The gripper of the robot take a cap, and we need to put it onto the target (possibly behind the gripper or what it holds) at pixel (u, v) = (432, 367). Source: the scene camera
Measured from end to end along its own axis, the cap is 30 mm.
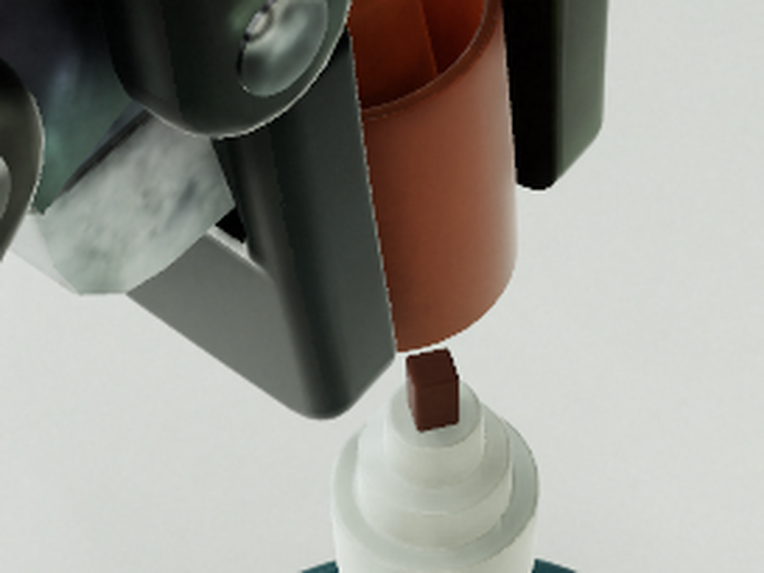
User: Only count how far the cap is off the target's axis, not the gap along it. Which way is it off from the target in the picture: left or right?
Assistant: Left
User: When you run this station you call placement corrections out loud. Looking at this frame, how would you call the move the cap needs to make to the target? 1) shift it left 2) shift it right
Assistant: 2
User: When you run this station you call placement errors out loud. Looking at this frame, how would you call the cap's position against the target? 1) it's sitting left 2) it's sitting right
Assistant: 1
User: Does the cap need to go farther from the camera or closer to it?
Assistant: Closer to the camera, by 2.2 mm.
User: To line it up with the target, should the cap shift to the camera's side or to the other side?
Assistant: the camera's side
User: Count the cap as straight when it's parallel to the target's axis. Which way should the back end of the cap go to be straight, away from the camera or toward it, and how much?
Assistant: Away from the camera, 2 degrees.
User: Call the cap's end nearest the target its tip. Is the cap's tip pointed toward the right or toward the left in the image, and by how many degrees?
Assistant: Toward the right, 6°
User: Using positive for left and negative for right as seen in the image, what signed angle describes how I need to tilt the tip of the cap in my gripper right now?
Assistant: 6°
